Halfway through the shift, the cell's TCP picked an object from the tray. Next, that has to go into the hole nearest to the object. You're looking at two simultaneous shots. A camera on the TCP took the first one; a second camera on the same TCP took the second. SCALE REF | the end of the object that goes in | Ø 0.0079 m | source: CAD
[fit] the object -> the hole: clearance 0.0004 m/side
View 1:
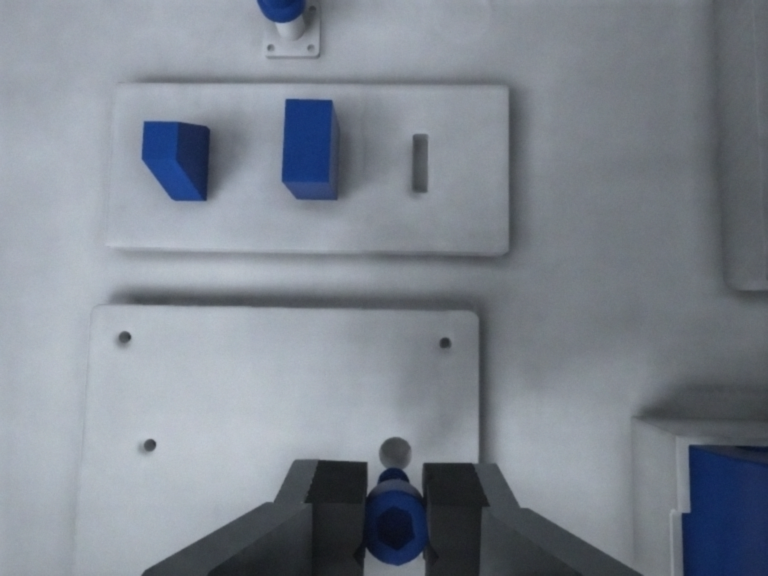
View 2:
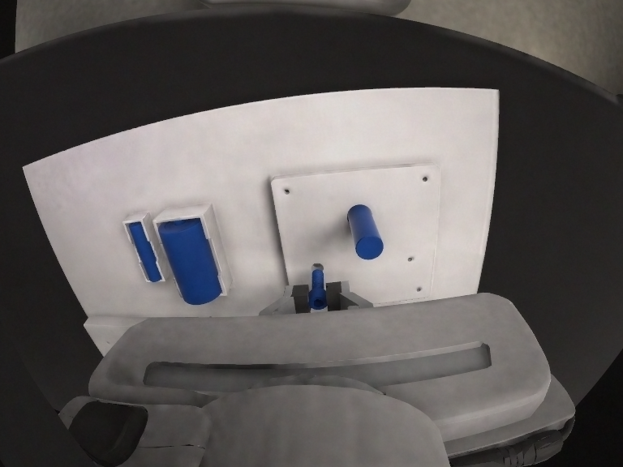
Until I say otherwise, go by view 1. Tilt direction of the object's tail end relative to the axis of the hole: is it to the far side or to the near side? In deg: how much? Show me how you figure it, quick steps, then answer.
If it were straight, the object would be seen about 22° from end-on
It's seen about 14° from end-on
Its tail end leans 22 - 14 = 8° to the near side, so its leading end points to the far side
Answer: 8° to the near side

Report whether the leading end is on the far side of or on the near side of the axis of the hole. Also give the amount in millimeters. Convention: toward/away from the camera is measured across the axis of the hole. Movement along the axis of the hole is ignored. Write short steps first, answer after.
View 1: leading end at (393, 484), hole at (395, 454)
View 2: leading end at (317, 273), hole at (317, 268)
Let g be the gap along the axis, d the offset away from view 1's camera, and s the offset to the right in view 1
s ≈ -0.6 mm
In view 1 it looks 6.8 mm out along the axis: 0.31 g + 0.95 d + 0.01 s = 6.8
In view 2 it looks 3.4 mm out along the axis: 0.56 g - 0.83 d + 0.1 s = 3.4
Solving: g = 11.3 mm, d = 3.5 mm
Answer: 3.5 mm to the far side

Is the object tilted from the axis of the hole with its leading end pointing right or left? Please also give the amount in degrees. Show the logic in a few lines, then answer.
Leading end at (393, 484)
20 mm back along its center line: (394, 512)
If it were straight, that would be at (393, 526)
The difference has a component of 1.3 px right
At about 5.11 px/mm, that's 1.3 / 5.11 = 0.3 mm
Its tail end leans asin(0.3 / 20) = 1° that way, so its leading end points left
Answer: 1° left

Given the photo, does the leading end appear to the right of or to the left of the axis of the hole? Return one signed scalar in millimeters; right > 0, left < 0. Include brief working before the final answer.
Leading end at (393, 484), hole at (395, 454)
Gap along the axis ≈ 11.4 mm
Pushed straight in, it lands at (393, 467)
Its miss has a component of 2.4 px left
Scale that way ≈ 3.68 px/mm
Offset = 2.4 / 3.68 = 0.7 mm
Answer: -0.7
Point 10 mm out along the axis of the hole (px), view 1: (395, 467)
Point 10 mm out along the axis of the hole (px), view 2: (317, 276)
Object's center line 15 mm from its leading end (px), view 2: (318, 288)
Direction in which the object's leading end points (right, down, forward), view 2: [0.00, -0.57, 0.82]
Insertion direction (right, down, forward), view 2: [0.01, -0.46, 0.89]
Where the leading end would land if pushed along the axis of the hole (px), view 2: (317, 264)
